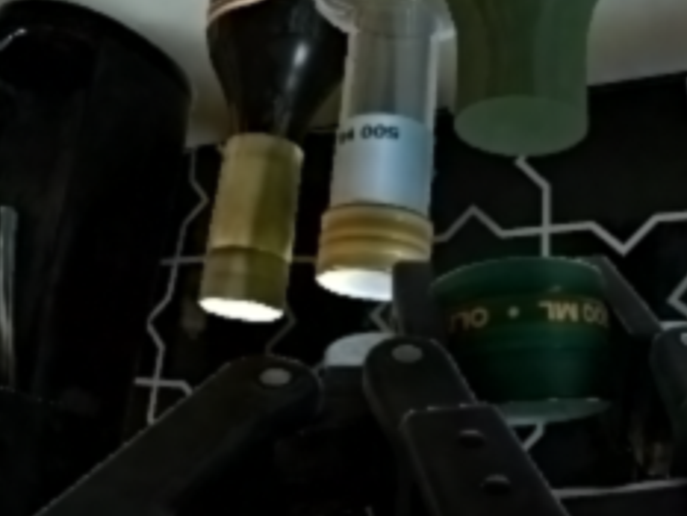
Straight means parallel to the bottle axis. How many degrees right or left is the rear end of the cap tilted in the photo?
6.5° right.

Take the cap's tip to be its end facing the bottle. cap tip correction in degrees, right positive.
6.5
